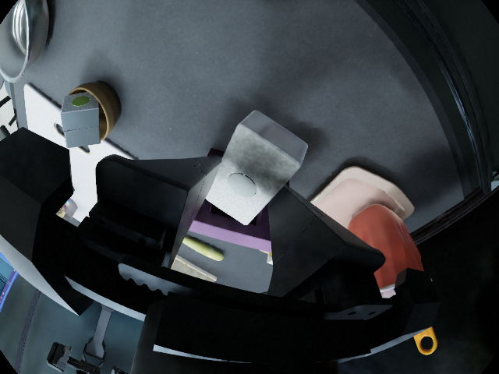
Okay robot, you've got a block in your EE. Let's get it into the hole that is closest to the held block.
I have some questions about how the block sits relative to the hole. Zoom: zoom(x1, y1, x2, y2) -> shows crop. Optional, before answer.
zoom(110, 90, 330, 310)
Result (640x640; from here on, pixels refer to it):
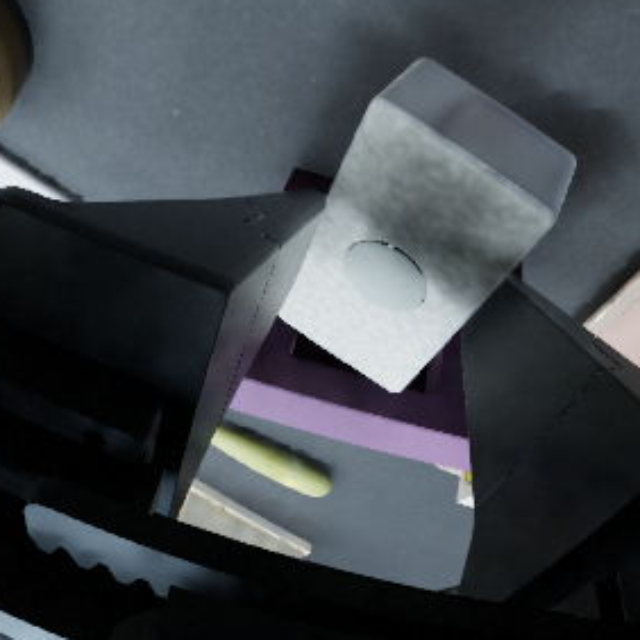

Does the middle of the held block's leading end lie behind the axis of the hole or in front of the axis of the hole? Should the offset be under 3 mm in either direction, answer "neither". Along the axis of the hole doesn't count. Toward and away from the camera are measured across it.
In front

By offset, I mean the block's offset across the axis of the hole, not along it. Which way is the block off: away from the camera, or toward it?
toward

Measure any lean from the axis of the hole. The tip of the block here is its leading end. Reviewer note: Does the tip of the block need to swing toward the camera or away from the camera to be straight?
The tip needs to swing 3° toward the camera.

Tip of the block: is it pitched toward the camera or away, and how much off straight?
Away, 3°

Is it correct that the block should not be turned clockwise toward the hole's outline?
Yes

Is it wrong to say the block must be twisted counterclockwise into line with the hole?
No

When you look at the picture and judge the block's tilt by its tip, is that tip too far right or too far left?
The tip is too far left.

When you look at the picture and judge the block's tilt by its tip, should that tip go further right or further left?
The tip should go further right.

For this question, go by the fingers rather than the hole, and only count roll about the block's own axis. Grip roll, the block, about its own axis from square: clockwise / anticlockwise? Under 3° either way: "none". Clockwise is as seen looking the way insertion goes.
Clockwise

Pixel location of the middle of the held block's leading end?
(354, 328)

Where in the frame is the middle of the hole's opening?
(372, 338)

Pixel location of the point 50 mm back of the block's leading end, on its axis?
(436, 202)

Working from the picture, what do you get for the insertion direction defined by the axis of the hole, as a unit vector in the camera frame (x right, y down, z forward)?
[-0.28, 0.64, 0.72]

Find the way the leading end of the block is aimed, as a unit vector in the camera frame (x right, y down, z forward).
[-0.39, 0.55, 0.74]

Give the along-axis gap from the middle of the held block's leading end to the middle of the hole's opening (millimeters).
12.1 mm

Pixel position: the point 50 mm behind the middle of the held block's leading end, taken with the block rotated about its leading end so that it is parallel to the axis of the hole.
(409, 180)

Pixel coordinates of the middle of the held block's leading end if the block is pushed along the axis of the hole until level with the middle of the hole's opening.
(344, 354)
